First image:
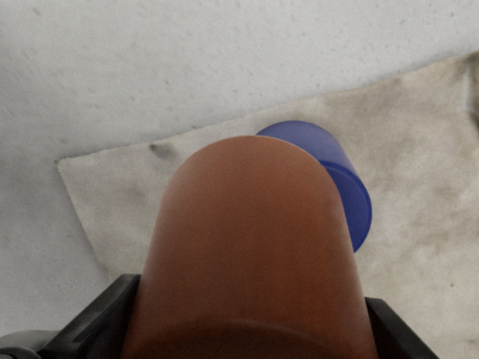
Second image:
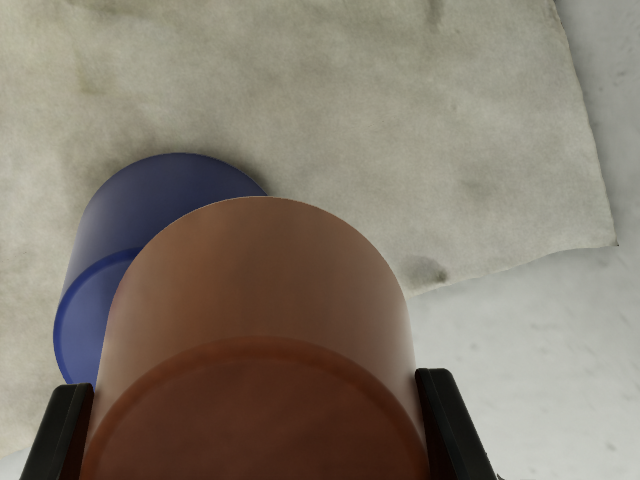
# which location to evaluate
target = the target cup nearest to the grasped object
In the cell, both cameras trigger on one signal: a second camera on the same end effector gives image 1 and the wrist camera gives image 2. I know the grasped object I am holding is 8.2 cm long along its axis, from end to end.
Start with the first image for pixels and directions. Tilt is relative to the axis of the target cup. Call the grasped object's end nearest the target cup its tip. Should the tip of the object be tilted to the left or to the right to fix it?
The tip should be tilted to the left.
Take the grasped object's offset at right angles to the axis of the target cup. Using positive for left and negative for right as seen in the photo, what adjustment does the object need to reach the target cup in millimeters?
-27.1 mm
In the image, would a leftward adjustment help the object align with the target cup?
No
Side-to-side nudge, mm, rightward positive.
27.1 mm
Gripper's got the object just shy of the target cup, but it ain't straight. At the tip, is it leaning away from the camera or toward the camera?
Toward
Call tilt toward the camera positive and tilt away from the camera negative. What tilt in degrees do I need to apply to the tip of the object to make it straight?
-6.0°
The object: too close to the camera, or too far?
Too close
